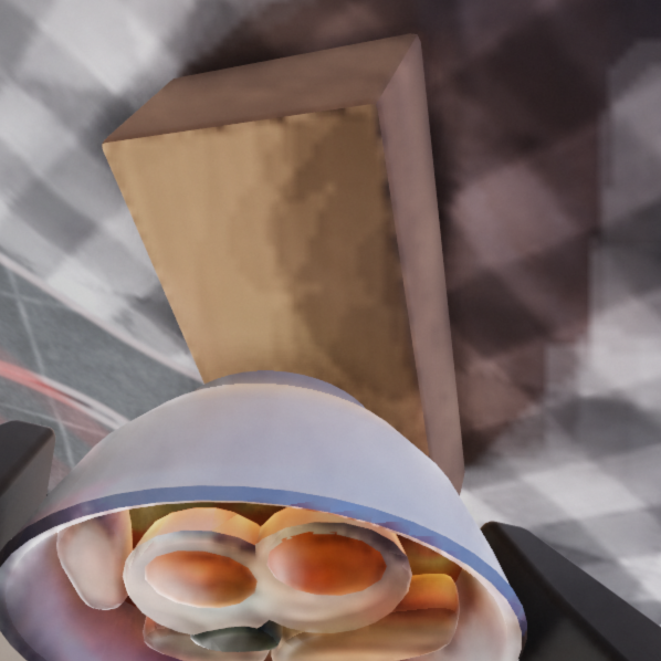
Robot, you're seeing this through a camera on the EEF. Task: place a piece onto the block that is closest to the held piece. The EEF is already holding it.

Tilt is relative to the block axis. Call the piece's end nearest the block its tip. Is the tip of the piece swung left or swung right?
It's swung left.
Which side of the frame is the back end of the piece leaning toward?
Right
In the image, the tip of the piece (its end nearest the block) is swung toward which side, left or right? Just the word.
left
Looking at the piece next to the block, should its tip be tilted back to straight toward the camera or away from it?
Its tip should be tilted back toward the camera.
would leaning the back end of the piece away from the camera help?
yes
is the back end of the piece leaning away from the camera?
no
